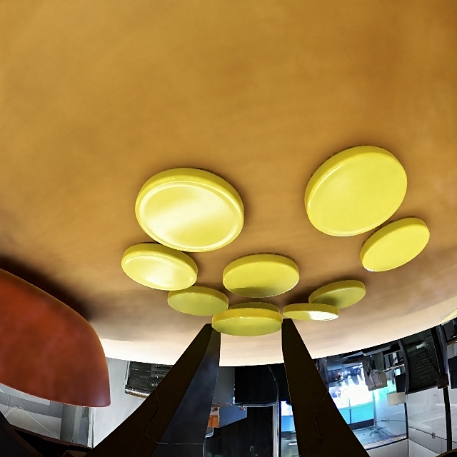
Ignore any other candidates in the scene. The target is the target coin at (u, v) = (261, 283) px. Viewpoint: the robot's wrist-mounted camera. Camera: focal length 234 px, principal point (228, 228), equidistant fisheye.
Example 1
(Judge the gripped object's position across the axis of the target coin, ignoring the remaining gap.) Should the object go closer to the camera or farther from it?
Closer
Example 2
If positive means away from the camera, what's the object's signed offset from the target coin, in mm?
+13.5 mm
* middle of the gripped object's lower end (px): (247, 319)
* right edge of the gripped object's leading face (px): (283, 318)
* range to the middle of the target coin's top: 8.7 cm
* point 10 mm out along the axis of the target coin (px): (262, 308)
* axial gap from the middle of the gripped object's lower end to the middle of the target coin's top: 9.7 mm
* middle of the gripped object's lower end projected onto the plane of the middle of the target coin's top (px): (247, 297)
